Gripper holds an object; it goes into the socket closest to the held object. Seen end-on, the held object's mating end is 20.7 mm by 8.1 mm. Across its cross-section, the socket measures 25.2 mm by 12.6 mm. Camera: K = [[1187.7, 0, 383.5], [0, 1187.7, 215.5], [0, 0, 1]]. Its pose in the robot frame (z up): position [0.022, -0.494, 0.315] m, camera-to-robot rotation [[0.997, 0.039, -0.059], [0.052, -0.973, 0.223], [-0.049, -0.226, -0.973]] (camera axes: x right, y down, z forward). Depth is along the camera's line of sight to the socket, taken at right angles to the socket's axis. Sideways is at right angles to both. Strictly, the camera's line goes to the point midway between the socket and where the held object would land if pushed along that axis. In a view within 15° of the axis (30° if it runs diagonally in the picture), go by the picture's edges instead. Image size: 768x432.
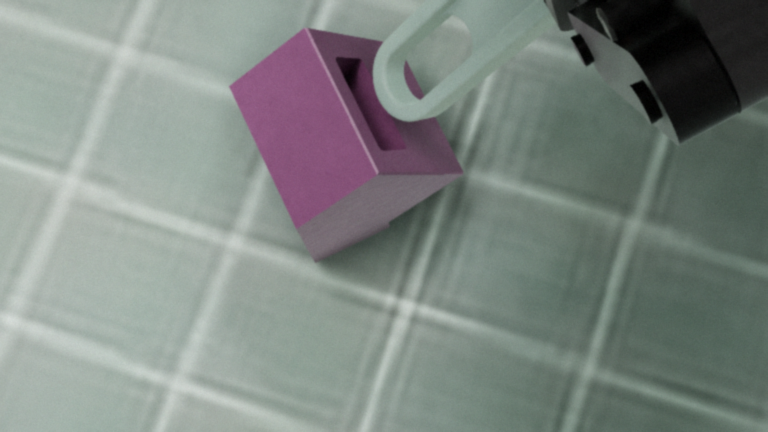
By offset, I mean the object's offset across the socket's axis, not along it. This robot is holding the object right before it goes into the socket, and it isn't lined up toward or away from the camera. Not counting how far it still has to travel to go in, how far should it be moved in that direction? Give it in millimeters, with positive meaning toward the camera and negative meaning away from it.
+3.6 mm

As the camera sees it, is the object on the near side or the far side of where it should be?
the far side

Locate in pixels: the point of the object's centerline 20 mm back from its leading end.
(443, 49)

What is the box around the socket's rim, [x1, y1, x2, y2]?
[333, 55, 408, 151]

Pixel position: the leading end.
(387, 98)

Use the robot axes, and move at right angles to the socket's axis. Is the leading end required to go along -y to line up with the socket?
Yes

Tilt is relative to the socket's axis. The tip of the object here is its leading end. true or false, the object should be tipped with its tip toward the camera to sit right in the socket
true

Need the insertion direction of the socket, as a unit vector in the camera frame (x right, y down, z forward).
[-0.75, 0.48, 0.46]

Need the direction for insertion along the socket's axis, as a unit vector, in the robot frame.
[-0.75, -0.40, -0.52]

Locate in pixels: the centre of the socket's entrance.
(371, 103)

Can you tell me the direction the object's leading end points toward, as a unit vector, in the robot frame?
[-0.63, -0.35, -0.69]

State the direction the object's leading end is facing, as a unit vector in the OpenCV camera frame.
[-0.62, 0.48, 0.63]

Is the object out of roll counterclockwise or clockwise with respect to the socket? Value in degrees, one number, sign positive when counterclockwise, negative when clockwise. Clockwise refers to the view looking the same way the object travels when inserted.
-1

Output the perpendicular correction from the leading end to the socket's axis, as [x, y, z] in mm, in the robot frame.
[-1.7, -1.0, 3.2]

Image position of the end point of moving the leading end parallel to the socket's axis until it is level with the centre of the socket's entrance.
(379, 104)

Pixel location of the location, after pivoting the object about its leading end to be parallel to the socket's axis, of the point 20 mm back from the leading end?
(454, 50)

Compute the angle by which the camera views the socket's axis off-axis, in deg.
65

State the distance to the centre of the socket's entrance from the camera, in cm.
27.2 cm
